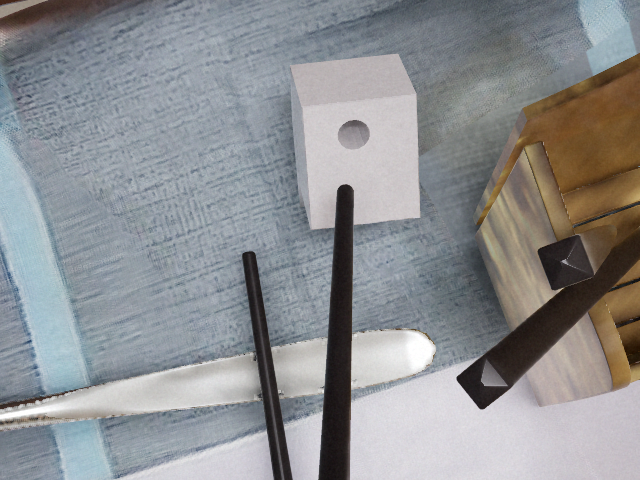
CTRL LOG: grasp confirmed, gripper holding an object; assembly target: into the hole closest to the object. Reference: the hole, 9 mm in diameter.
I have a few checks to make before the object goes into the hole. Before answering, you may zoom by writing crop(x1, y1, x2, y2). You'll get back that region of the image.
crop(240, 70, 430, 260)
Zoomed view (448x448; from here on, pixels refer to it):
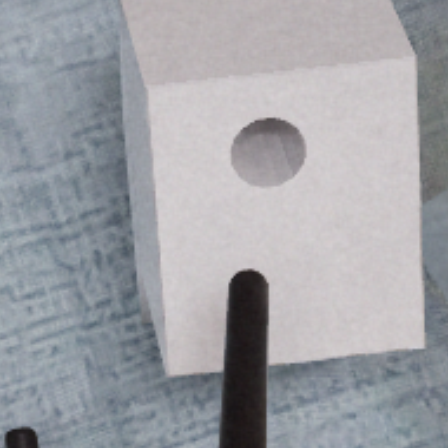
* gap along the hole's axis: 27.7 mm
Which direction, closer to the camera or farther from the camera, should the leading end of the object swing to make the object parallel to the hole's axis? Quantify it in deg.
farther, 6°
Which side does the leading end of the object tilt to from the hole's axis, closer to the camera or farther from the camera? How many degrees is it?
closer, 6°
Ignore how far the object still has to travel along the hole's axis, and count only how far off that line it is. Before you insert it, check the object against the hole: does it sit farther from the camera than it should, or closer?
Farther
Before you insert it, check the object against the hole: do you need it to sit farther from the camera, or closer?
Closer
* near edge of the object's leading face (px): (243, 265)
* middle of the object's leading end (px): (248, 282)
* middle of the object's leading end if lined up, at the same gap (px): (303, 258)
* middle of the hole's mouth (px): (268, 152)
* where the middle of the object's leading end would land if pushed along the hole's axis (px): (216, 175)
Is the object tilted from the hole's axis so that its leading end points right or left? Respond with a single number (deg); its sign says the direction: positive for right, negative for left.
11
